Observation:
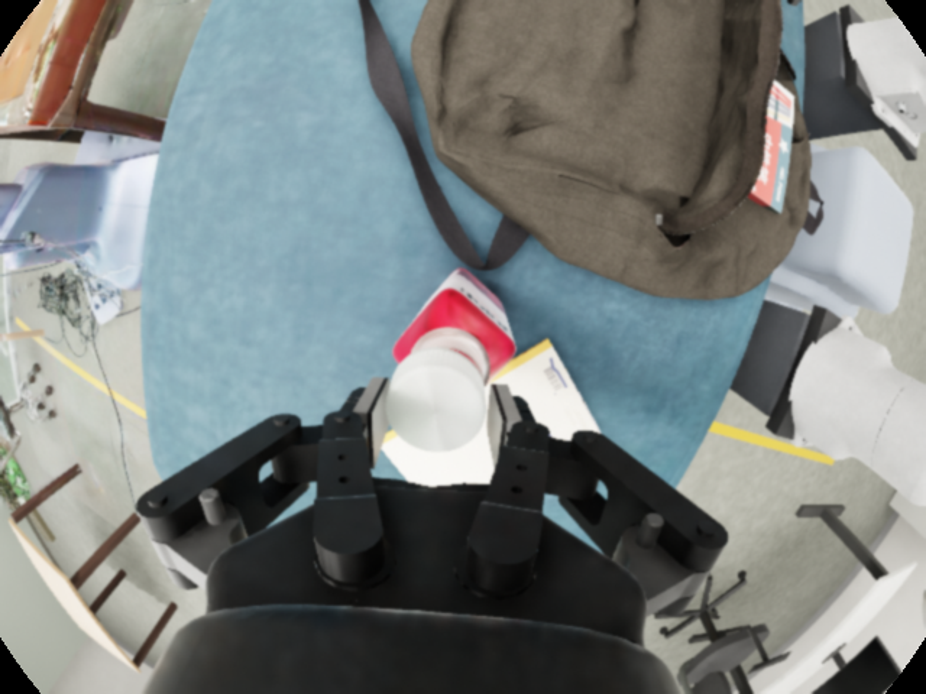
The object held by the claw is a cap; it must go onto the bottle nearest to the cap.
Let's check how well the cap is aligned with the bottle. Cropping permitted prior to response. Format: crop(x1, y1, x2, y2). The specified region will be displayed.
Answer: crop(370, 300, 520, 450)
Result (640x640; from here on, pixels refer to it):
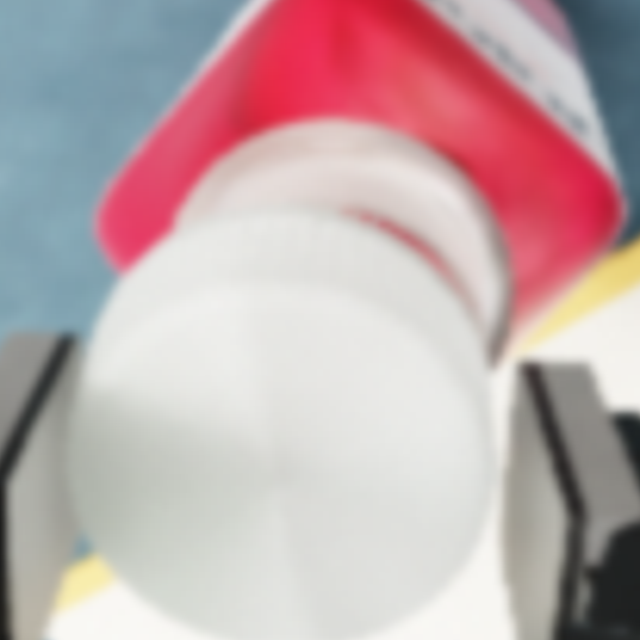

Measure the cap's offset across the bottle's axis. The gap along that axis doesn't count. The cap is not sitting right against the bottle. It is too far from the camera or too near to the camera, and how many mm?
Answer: Too far from the camera, by 2.4 mm.

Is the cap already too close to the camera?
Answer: No

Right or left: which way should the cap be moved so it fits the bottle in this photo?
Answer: right

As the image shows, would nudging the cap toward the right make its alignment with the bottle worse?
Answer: No
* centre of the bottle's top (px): [323, 356]
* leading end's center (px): [289, 389]
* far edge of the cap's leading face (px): [252, 553]
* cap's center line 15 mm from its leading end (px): [282, 464]
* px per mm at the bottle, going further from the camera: 8.8
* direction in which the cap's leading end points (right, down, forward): [-0.02, -0.36, 0.93]
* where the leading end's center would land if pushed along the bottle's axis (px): [294, 371]
